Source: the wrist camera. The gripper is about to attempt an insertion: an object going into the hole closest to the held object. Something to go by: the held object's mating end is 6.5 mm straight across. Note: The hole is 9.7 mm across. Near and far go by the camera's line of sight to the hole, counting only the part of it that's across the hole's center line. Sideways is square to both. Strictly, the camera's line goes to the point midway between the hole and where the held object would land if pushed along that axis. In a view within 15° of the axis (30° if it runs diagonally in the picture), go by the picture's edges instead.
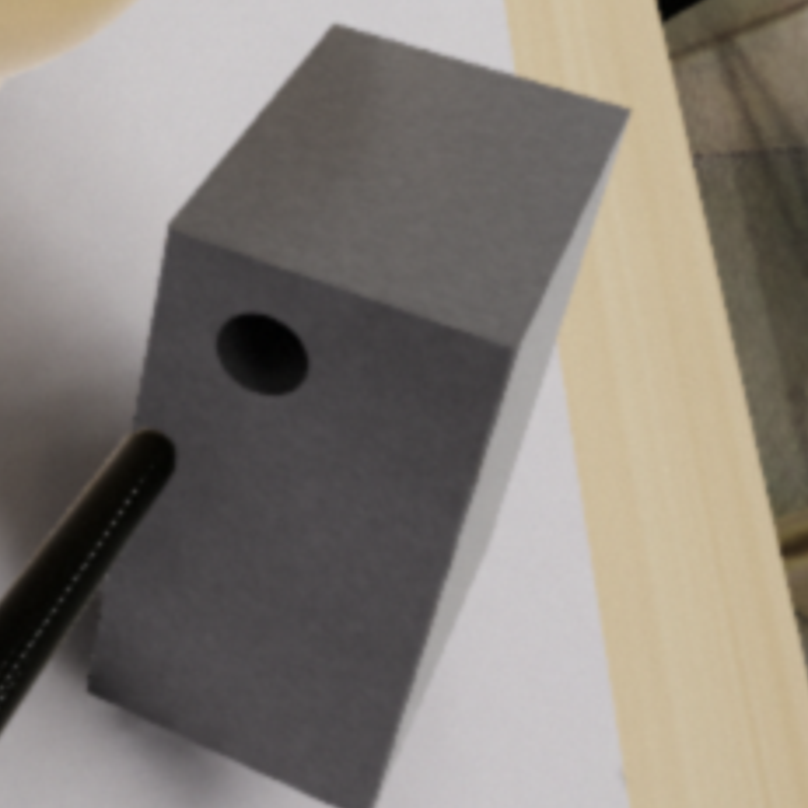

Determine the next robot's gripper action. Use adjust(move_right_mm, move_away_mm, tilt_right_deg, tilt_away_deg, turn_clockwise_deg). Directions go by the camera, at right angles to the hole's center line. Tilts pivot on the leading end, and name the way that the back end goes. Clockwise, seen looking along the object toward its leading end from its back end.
adjust(3.4, -3.7, 0, 0, 0)

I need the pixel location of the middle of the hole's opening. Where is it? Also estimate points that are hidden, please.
(261, 354)

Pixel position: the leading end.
(158, 441)

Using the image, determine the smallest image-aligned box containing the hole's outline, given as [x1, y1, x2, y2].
[216, 313, 308, 395]

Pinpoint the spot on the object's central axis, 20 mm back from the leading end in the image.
(72, 564)

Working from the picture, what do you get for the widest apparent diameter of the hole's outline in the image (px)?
98

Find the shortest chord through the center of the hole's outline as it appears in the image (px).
75

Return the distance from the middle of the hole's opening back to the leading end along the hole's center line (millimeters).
15.6

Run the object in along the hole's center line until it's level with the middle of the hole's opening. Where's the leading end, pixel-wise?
(217, 358)

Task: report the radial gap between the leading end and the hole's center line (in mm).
5.0
